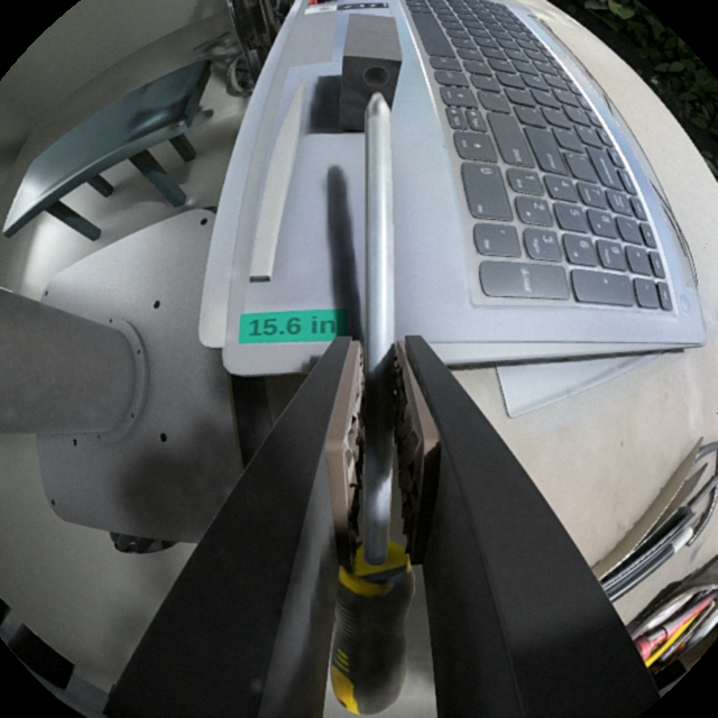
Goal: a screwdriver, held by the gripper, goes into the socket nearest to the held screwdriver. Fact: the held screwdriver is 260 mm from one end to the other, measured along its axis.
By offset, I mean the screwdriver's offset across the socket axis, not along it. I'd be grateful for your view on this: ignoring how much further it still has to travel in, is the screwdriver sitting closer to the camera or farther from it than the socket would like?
closer
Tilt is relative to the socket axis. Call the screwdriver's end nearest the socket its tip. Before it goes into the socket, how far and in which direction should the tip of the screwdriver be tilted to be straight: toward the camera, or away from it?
13° away from the camera
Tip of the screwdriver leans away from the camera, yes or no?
No
